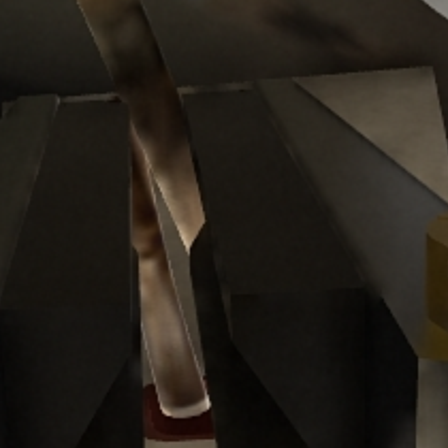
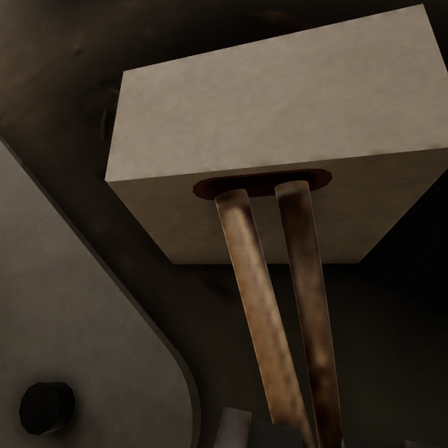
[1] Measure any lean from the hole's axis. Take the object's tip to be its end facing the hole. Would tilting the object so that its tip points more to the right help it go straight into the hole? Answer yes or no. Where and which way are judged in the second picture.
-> yes

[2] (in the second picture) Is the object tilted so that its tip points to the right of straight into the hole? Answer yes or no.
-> no
